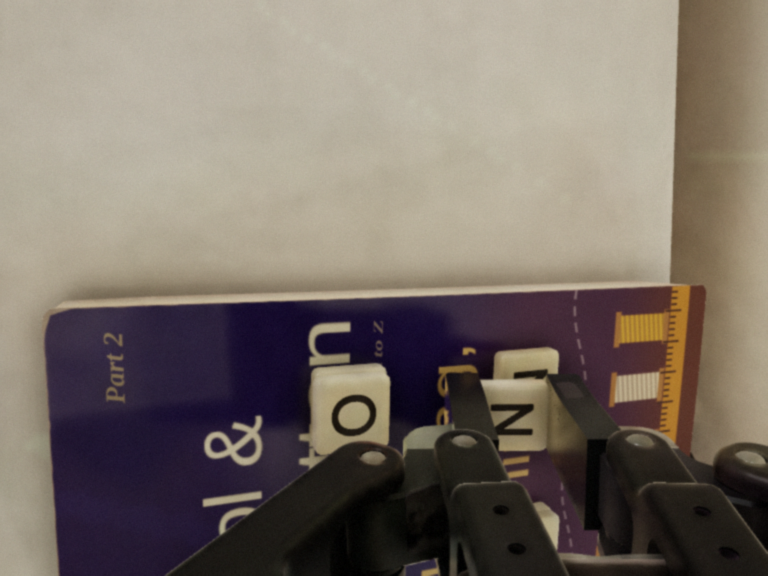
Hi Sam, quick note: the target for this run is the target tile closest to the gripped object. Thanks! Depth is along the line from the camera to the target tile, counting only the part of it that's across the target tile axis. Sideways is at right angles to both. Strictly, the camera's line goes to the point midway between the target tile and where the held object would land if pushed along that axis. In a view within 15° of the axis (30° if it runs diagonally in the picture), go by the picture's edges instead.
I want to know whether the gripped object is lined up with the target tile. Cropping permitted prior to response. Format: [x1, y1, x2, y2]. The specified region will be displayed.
[400, 300, 600, 500]
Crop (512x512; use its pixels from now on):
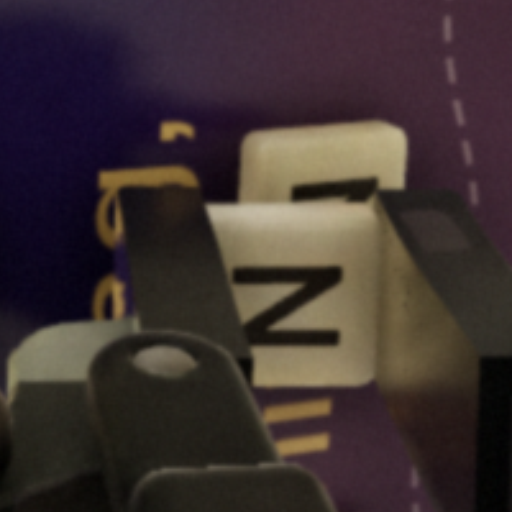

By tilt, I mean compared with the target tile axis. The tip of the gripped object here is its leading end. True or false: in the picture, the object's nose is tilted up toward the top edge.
True

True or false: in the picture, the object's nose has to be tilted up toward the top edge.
False

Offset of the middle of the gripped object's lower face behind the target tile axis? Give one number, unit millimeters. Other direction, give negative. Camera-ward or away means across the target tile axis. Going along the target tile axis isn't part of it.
-6

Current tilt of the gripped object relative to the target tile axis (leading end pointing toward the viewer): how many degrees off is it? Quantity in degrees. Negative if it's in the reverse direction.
-16

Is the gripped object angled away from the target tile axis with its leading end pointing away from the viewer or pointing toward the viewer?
Away

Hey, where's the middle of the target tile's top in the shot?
(333, 218)

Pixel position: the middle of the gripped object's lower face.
(279, 286)

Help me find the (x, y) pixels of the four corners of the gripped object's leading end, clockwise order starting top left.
(188, 203), (375, 200), (367, 368), (186, 369)

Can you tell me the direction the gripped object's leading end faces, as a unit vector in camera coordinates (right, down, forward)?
[0.03, -0.26, 0.97]

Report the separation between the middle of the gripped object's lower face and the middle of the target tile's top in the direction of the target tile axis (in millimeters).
6

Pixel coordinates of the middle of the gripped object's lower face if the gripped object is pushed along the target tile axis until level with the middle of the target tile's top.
(249, 267)
